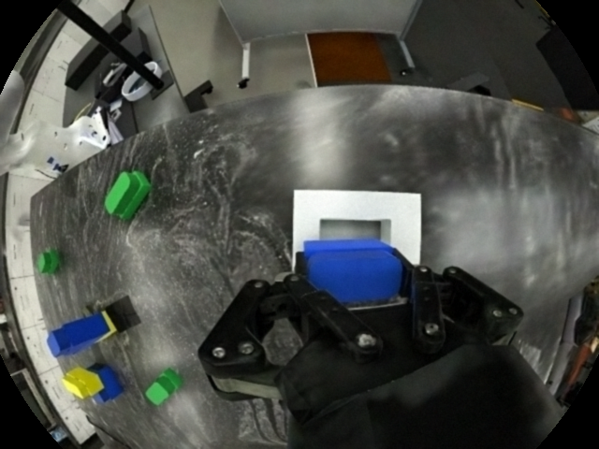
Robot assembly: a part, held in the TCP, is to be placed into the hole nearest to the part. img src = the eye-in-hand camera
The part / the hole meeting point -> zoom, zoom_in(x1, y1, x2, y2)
zoom_in(230, 130, 430, 330)
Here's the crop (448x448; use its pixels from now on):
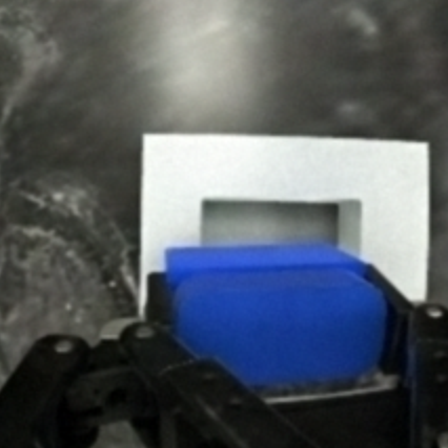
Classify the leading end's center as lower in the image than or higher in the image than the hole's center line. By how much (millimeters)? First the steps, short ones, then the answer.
Leading end at (248, 286), hole at (282, 239)
Gap along the axis ≈ 4.9 mm
Pushed straight in, it lands at (247, 284)
Its miss has a component of 45.0 px toward the bottom of the picture
Scale that way ≈ 2.55 px/mm
Offset = 45.0 / 2.55 = 17.6 mm
=> lower, 17.6 mm
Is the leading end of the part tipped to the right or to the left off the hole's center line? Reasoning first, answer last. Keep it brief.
Leading end at (248, 286)
50 mm back along its center line: (279, 327)
If it were straight, that would be at (265, 308)
The difference has a component of 15.0 px to the right
At about 3.47 px/mm, that's 15.0 / 3.47 = 4.3 mm
Its rear end leans asin(4.3 / 50) = 5° that way, so its leading end points to the left
=> left
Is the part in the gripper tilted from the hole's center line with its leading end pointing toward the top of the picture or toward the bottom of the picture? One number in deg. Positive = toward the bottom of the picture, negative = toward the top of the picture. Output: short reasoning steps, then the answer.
Leading end at (248, 286)
50 mm back along its center line: (279, 327)
If it were straight, that would be at (265, 308)
The difference has a component of 19.8 px toward the bottom of the picture
At about 3.43 px/mm, that's 19.8 / 3.43 = 5.8 mm
Its rear end leans asin(5.8 / 50) = 7° that way, so its leading end points toward the top of the picture
=> -7
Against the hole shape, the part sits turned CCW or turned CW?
CCW
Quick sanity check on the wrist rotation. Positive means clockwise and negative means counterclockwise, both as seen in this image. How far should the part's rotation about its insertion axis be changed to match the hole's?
2°
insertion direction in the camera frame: [0.09, 0.02, 1.00]
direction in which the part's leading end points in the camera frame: [0.00, -0.10, 1.00]
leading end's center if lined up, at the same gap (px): (284, 239)
